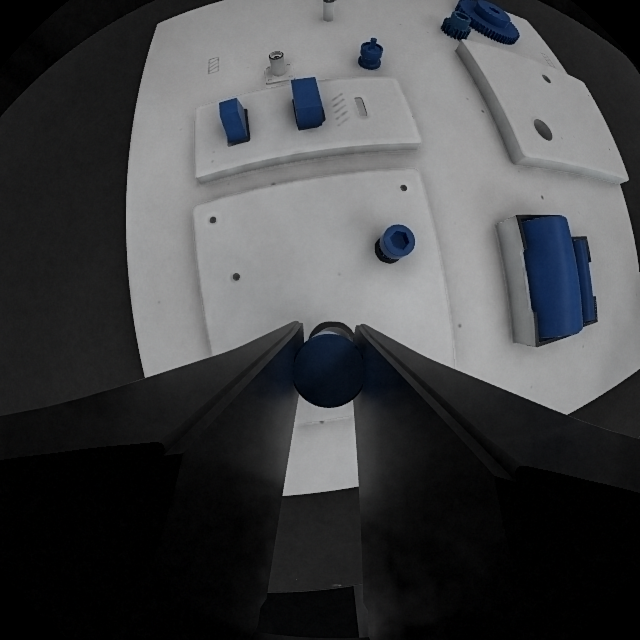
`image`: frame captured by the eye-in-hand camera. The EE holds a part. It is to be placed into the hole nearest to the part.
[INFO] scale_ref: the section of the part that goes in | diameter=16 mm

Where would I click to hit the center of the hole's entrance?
(332, 346)

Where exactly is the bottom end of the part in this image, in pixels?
(327, 351)

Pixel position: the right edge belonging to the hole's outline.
(352, 346)

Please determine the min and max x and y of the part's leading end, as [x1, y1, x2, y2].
[306, 331, 347, 372]

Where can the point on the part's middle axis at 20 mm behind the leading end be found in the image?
(327, 357)

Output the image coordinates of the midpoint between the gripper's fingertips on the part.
(326, 334)

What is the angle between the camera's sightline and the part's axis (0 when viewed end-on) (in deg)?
5

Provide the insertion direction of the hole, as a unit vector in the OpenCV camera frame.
[0.00, -0.04, 1.00]

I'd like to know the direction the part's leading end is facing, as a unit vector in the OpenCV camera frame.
[0.02, 0.03, 1.00]

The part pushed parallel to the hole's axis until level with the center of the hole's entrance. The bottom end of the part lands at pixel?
(326, 347)

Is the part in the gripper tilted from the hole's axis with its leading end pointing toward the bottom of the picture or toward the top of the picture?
Down

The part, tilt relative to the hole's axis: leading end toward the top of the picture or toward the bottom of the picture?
Down
